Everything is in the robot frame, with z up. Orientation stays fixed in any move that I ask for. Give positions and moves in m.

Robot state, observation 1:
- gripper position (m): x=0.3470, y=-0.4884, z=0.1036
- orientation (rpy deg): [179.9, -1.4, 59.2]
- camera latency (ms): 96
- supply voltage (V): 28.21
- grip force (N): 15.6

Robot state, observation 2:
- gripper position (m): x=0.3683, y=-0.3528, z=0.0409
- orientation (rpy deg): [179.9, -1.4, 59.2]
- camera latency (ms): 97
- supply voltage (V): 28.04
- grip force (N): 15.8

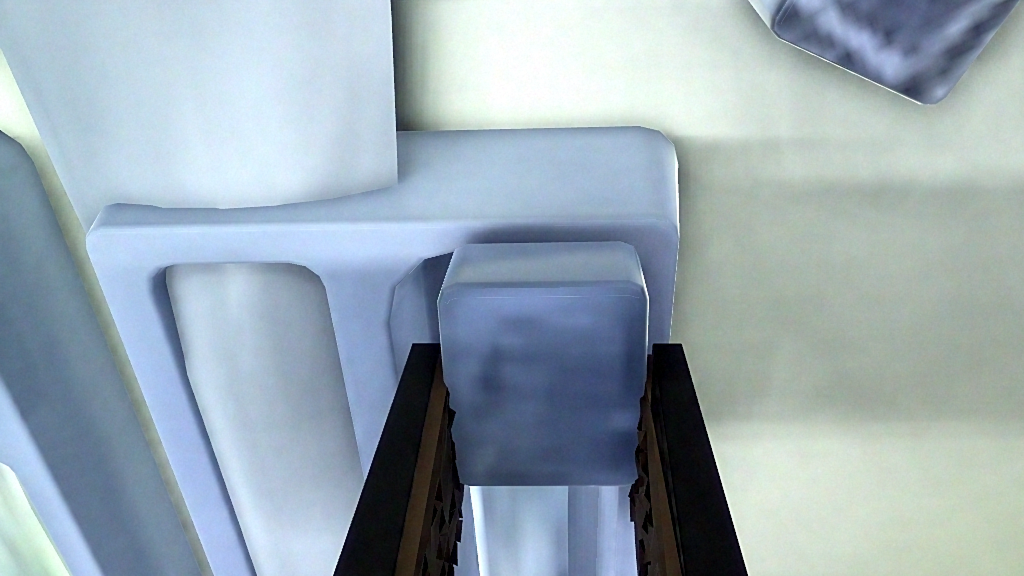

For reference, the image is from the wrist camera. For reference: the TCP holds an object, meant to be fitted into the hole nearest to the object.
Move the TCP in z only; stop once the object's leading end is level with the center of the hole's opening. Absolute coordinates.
x=0.3683, y=-0.3528, z=0.0351

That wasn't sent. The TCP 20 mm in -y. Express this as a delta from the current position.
x=0.0000, y=-0.0200, z=0.0000

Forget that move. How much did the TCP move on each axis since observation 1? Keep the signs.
x=0.0213, y=0.1356, z=-0.0627
